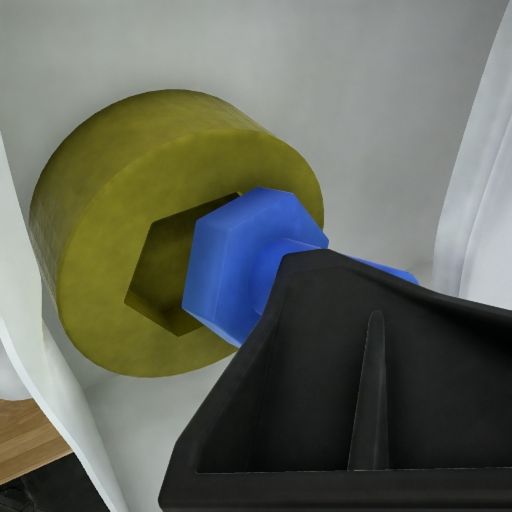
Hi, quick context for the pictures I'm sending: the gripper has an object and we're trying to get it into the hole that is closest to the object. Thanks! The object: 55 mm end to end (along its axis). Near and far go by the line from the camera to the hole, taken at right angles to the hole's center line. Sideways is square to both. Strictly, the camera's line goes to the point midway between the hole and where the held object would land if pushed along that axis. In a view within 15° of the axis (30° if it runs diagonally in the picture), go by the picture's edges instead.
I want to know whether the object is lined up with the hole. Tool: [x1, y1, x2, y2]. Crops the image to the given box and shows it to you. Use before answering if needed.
[60, 110, 370, 420]
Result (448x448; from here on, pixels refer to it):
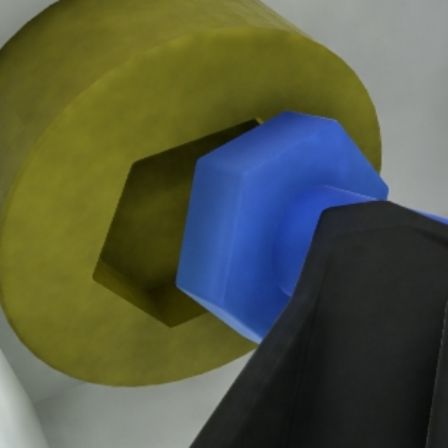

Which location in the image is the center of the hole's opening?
(212, 229)

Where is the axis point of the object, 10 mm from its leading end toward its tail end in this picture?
(297, 236)

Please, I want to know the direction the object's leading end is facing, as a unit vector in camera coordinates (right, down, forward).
[-0.69, -0.22, 0.69]

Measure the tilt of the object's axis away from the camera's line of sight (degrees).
45.7

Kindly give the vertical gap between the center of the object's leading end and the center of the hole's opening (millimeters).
8

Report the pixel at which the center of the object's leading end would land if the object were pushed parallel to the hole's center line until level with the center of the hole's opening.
(245, 204)

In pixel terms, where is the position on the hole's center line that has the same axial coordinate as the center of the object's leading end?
(229, 250)

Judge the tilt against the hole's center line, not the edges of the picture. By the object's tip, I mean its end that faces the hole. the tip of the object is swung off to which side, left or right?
left

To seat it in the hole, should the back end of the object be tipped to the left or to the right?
left

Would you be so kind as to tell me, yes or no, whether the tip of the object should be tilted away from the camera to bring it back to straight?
No

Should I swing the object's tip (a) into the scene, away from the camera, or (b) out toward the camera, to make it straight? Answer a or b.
b

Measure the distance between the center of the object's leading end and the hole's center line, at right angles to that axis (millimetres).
9
